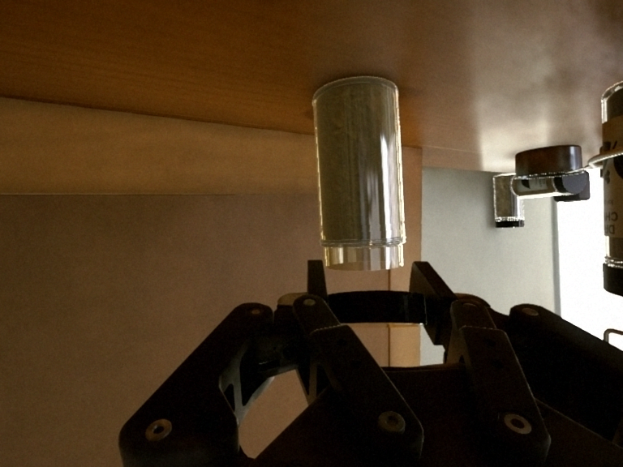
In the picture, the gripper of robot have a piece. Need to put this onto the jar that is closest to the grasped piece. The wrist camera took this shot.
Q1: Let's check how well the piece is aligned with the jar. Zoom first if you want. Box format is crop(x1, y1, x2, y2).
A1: crop(310, 210, 500, 400)
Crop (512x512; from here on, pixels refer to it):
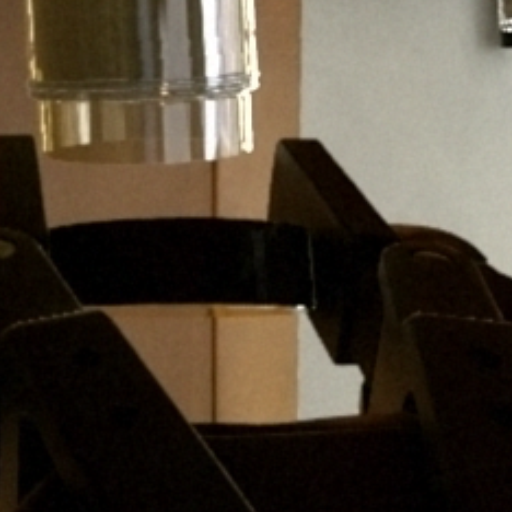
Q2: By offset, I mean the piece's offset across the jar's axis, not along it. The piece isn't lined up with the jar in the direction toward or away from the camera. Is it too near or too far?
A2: Too near
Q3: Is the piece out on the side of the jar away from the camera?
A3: No
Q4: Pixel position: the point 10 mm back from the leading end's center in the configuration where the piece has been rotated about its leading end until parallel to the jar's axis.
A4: x=171, y=295
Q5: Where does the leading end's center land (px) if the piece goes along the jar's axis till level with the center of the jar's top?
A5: x=164, y=168
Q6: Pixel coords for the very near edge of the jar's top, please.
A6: x=143, y=164
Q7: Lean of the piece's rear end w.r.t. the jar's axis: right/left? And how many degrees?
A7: 0°
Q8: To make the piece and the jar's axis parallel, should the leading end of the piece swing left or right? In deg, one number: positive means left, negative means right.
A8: 0
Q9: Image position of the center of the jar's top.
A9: x=144, y=150
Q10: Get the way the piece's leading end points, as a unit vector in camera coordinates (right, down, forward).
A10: [0.00, -0.95, 0.30]
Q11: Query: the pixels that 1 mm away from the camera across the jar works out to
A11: 0.7
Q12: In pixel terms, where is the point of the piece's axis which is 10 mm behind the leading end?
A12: x=170, y=297
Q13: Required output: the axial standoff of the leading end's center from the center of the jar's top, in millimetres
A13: 11
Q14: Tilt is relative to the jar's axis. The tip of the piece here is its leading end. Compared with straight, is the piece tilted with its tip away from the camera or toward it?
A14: It's tilted with its tip away from the camera.
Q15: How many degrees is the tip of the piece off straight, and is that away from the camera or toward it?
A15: 19°, away from the camera
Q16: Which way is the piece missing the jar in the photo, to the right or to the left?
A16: It's missing it to the right.
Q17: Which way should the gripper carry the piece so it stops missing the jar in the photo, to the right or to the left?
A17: It should carry it to the left.
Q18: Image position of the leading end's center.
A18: x=168, y=235
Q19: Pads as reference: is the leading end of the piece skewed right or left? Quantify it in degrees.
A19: 0°
